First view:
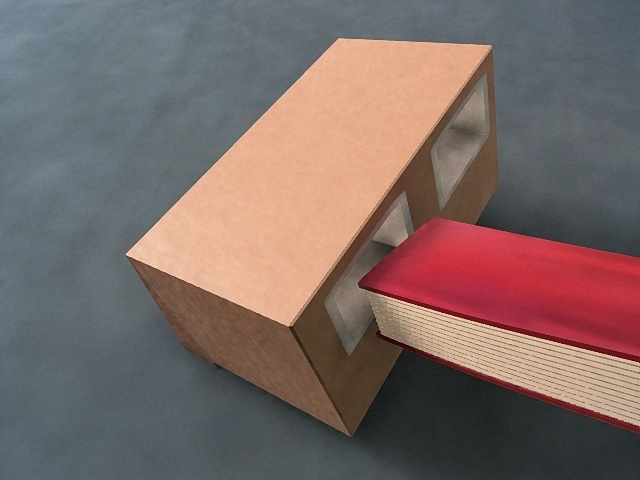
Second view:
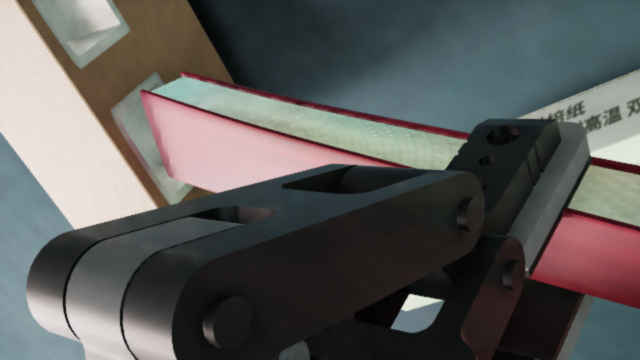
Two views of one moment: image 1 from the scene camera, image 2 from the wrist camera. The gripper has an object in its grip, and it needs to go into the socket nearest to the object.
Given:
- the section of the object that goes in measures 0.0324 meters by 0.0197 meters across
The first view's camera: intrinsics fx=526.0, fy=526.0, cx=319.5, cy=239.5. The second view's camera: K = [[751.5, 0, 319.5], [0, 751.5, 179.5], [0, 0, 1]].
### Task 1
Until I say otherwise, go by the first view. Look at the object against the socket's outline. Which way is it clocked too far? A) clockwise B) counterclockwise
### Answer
A

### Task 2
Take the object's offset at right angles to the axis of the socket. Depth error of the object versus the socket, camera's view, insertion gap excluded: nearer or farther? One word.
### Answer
farther

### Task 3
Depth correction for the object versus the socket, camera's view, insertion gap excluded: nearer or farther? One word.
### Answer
nearer

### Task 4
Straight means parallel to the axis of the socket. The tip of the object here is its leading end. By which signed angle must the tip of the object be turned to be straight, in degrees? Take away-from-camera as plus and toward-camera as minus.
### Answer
-15°

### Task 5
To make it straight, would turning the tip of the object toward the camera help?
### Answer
Yes

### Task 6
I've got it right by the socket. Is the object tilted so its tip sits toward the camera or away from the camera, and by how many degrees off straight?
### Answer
Tip away from the camera, 15°

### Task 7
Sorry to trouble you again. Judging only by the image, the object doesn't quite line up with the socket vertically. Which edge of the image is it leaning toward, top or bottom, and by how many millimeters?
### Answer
Top, 1.5 mm

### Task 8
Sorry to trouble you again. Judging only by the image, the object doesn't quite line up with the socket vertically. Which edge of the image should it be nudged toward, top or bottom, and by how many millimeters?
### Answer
Bottom, 1.5 mm

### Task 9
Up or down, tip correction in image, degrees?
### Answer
Up 2°

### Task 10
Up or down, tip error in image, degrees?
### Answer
Down 2°
